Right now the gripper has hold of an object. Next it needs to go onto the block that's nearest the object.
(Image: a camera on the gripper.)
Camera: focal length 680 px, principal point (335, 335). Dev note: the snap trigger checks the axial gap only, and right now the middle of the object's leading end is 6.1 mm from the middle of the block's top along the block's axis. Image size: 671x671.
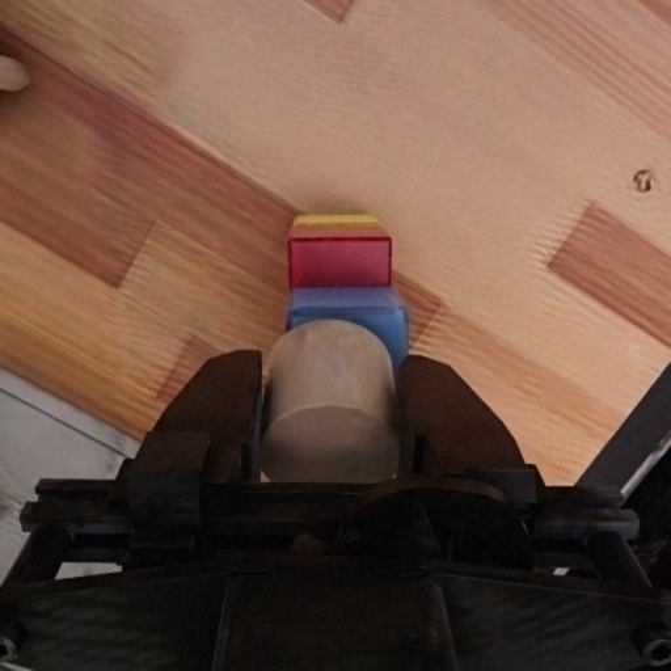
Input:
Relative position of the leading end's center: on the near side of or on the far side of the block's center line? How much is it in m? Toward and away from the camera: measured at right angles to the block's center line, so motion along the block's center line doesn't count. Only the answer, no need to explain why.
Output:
0.002 m to the near side
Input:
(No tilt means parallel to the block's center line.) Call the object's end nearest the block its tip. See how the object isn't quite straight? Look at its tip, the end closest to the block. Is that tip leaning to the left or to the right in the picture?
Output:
Right
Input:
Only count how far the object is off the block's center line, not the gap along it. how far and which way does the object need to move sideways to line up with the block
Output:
4 mm right
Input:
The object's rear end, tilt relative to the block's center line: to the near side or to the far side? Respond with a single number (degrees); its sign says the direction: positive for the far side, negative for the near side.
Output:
21
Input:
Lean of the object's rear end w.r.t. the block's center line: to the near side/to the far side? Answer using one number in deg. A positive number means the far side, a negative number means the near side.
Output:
21
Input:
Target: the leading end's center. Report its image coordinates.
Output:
(329, 368)
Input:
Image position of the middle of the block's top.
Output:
(347, 367)
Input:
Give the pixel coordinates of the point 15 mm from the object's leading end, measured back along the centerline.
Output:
(329, 411)
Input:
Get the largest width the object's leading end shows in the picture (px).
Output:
124
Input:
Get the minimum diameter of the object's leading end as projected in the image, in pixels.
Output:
96
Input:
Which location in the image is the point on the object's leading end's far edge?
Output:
(336, 414)
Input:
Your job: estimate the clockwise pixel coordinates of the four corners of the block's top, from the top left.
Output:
(284, 309), (409, 308), (407, 421), (287, 423)
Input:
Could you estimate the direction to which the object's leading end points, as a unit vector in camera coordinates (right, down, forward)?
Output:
[-0.01, -0.59, 0.81]
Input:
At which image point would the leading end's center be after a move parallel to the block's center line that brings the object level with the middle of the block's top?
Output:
(329, 361)
